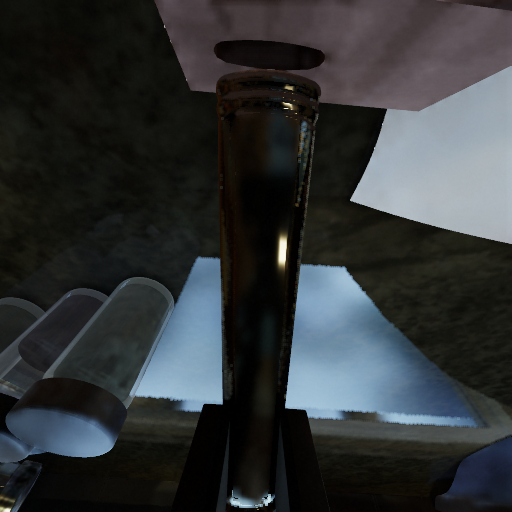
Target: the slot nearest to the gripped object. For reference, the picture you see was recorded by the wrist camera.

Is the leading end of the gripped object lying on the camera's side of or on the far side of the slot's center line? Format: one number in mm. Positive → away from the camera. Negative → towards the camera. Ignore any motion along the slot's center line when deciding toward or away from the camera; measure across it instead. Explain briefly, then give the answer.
Leading end at (269, 76), slot at (269, 56)
Gap along the axis ≈ 4.5 mm
Pushed straight in, it lands at (270, 51)
Its miss has a component of 5.0 px towards the camera
Scale that way ≈ 2.94 px/mm
Offset = 5.0 / 2.94 = 1.7 mm
Final answer: -1.7
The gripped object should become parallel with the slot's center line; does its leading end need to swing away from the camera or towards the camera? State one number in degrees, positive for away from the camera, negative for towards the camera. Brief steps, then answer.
If it were straight, the gripped object would be seen about 66° from end-on
It's seen about 62° from end-on
Its back end leans 66 - 62 = 4° towards the camera, so its leading end points away from the camera
Final answer: -4
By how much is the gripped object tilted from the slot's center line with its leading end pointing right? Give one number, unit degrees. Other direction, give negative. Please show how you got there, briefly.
Leading end at (269, 76)
50 mm back along its center line: (258, 313)
If it were straight, that would be at (256, 307)
The difference has a component of 3.0 px right
At about 4.21 px/mm, that's 3.0 / 4.21 = 0.7 mm
Its back end leans asin(0.7 / 50) = 1° that way, so its leading end points left
Final answer: -1
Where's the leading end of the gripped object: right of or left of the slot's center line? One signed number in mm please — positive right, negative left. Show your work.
Leading end at (269, 76), slot at (269, 56)
Gap along the axis ≈ 4.5 mm
Pushed straight in, it lands at (270, 51)
Its miss has a component of 1.0 px right
Scale that way ≈ 4.96 px/mm
Offset = 1.0 / 4.96 = 0.2 mm
Final answer: 0.2
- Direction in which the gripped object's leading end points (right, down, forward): [0.04, -0.99, -0.14]
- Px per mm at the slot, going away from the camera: 2.8
